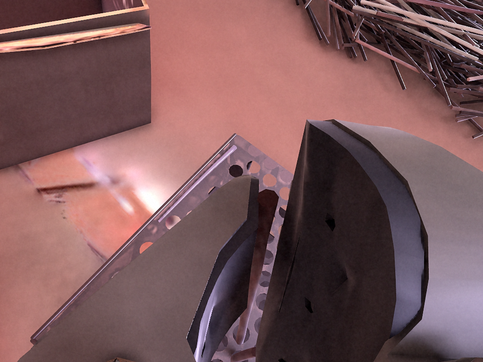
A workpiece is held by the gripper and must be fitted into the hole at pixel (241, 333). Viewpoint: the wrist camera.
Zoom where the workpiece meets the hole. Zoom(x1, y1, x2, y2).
zoom(210, 262, 310, 362)
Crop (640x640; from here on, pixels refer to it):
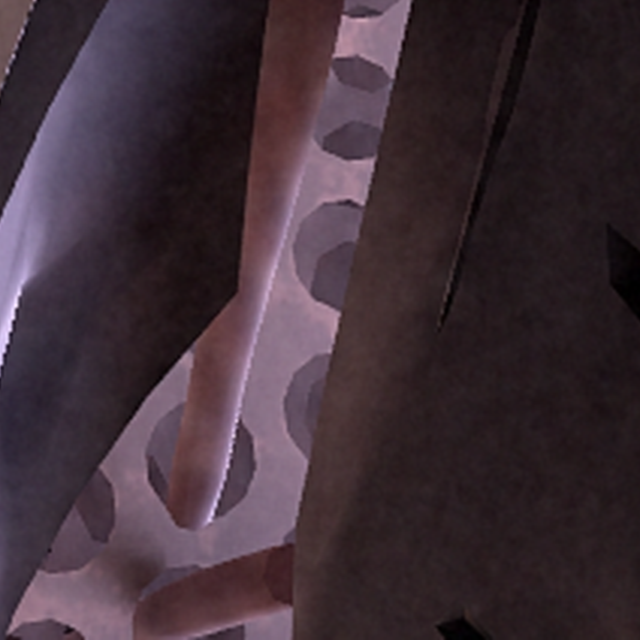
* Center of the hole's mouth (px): (201, 460)
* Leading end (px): (191, 504)
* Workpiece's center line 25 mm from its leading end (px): (208, 419)

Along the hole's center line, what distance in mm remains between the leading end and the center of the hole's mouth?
Unclear when looking along the axis: probably 0 to 18 mm. A look from the side would help.
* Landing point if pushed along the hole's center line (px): (165, 515)

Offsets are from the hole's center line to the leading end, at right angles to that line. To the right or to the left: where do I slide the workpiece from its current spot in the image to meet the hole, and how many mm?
To the right, 3 mm

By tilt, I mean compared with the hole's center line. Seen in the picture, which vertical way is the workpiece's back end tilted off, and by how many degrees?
Up, 7°

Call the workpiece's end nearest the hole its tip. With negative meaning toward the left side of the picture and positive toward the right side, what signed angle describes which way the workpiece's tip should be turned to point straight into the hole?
-7°

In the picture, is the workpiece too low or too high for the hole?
It's too low in the picture.

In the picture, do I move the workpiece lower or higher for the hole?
Move it higher in the picture.
